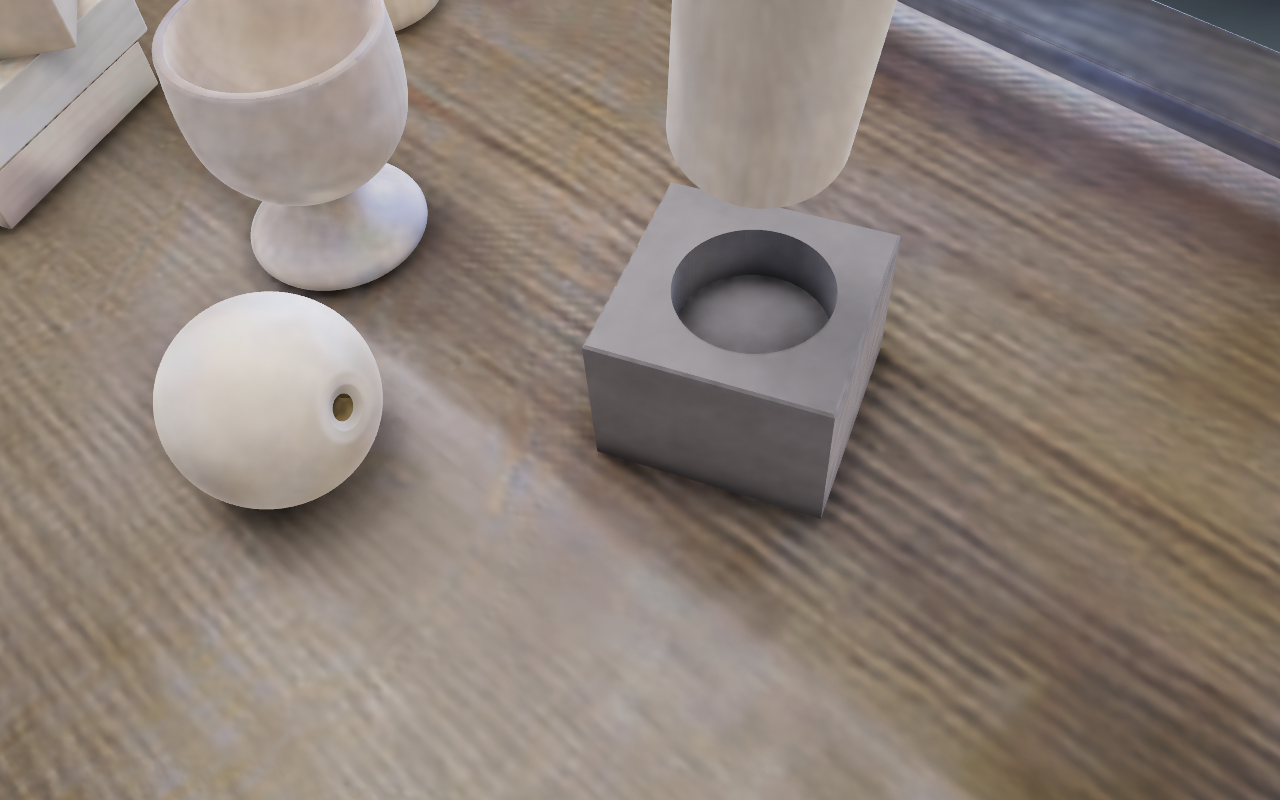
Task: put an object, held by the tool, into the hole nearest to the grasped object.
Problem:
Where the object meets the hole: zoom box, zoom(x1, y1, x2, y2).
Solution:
zoom(440, 0, 980, 540)
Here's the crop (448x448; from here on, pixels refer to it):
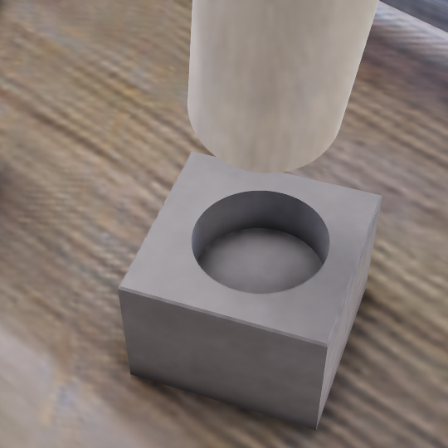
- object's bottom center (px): [265, 106]
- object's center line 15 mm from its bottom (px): [273, 57]
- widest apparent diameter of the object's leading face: 155 px
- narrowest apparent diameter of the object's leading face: 130 px
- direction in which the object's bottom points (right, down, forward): [-0.01, 0.37, 0.93]
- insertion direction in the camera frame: [0.05, 0.59, 0.80]
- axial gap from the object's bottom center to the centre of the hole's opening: 38.3 mm

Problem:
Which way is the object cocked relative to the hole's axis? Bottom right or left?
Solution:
left

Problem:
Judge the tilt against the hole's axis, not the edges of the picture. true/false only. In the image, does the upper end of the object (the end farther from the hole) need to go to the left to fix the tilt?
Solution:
true

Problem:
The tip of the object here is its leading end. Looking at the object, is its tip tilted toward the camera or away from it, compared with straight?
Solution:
away
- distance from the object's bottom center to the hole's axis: 0.3 mm
